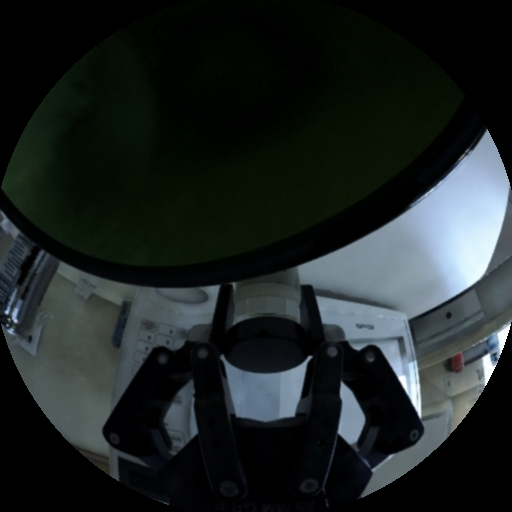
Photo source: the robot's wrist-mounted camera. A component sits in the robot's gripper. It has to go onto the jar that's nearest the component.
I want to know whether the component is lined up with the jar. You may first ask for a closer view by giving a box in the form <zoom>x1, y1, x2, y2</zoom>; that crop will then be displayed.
<zoom>210, 290, 350, 430</zoom>
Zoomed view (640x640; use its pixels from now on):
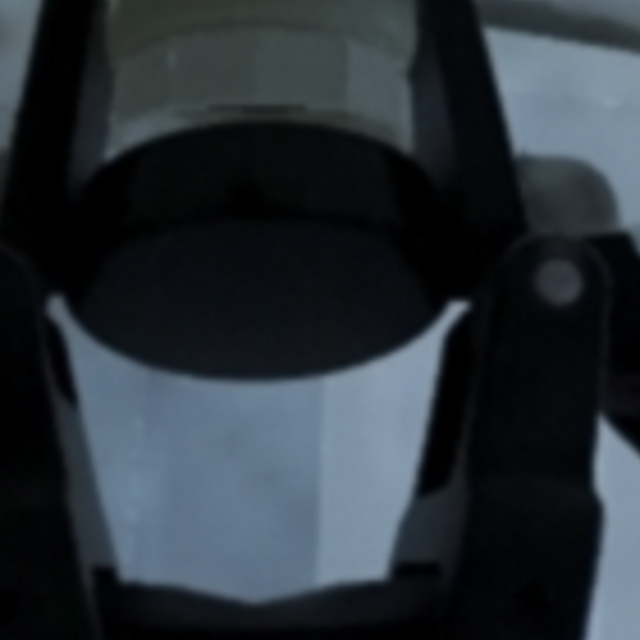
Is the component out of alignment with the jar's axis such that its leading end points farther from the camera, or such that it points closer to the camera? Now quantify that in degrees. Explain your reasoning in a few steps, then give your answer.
If it were straight, the component would be seen about 78° from end-on
It's seen about 58° from end-on
Its rear end leans 78 - 58 = 20° closer to the camera, so its leading end points farther from the camera
=> 20° farther
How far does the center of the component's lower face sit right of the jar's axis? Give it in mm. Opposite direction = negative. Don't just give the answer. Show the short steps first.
Leading end at (257, 231), jar at (260, 151)
Gap along the axis ≈ 10.7 mm
Pushed straight on, it lands at (259, 150)
Its miss has a component of 1.0 px left
Scale that way ≈ 7.91 px/mm
Offset = 1.0 / 7.91 = 0.1 mm
=> -0.1
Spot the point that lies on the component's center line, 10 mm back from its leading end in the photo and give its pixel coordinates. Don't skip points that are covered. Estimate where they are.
(258, 302)
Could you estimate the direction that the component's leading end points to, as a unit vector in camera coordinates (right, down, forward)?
[0.02, -0.52, 0.85]
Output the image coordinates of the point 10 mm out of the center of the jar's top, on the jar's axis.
(259, 227)
